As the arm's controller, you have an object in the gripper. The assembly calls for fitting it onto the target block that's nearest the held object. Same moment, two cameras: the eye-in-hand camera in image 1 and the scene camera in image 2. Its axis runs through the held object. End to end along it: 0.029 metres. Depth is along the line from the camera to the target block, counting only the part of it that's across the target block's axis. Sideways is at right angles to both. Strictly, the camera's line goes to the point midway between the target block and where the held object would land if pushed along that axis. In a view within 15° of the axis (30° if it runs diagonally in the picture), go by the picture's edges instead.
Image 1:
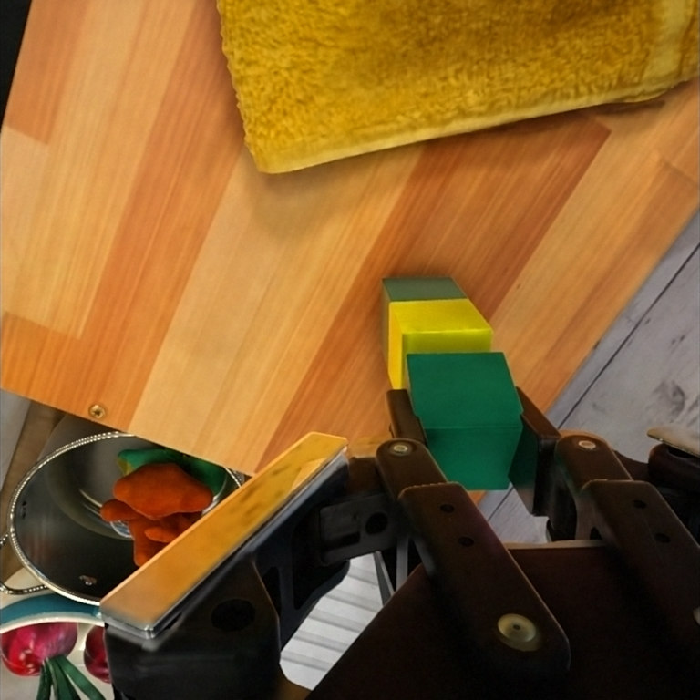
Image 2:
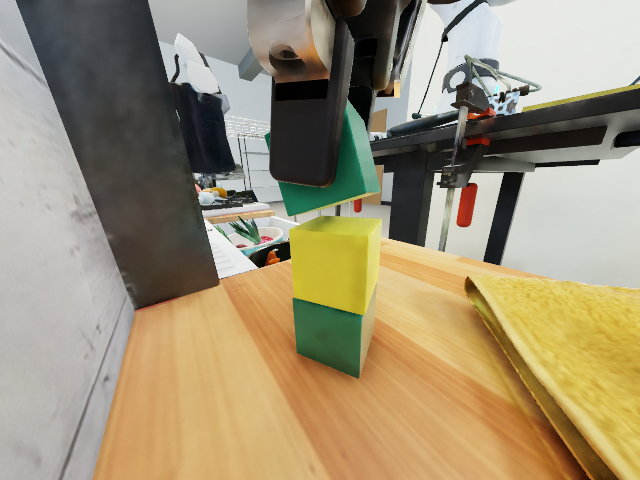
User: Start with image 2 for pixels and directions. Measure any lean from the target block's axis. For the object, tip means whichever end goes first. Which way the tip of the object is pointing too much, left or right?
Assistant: It points too much to the right.
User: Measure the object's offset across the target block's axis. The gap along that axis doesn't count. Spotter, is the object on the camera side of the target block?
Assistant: No
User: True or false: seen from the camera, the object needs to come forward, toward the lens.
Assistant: True
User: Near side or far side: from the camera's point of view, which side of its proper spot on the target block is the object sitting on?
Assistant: Far side
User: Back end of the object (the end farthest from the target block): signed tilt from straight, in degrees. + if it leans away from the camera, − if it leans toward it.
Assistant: 9°
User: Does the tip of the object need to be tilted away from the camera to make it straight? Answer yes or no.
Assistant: yes
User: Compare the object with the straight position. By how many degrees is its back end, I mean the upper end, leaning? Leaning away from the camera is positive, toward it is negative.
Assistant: +9°
